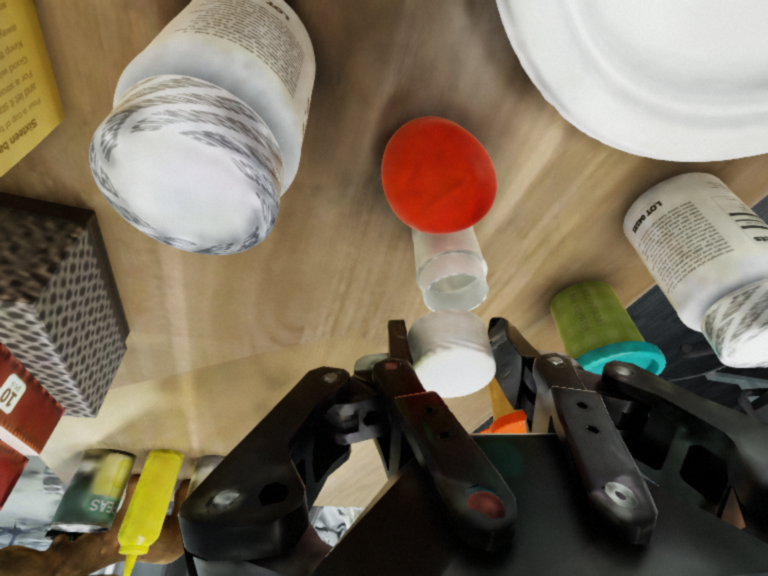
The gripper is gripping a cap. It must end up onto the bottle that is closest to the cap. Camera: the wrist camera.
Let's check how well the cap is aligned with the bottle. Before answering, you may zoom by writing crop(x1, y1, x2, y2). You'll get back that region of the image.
crop(350, 240, 510, 400)
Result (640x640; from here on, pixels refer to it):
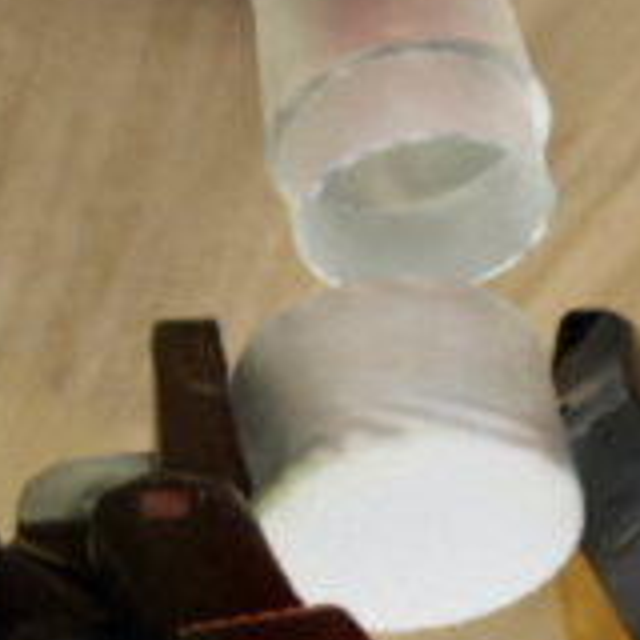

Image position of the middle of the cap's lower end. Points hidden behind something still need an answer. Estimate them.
(385, 383)

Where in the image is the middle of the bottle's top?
(422, 222)

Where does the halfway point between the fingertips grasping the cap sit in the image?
(376, 388)

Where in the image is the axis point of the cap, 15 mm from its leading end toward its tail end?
(409, 502)

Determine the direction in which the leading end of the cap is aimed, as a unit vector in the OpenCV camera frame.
[-0.04, -0.68, 0.73]

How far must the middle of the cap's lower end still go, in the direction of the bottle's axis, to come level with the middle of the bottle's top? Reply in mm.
21 mm

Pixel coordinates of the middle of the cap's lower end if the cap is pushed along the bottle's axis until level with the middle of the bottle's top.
(359, 226)

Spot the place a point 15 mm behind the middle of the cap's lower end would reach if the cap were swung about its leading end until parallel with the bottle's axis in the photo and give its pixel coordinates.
(406, 511)

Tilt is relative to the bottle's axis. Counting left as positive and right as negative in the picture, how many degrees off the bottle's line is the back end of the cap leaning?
-2°

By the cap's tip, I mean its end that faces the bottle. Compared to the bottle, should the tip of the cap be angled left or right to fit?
Right.

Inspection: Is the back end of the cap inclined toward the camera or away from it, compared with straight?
The back end is inclined 6° toward the camera.
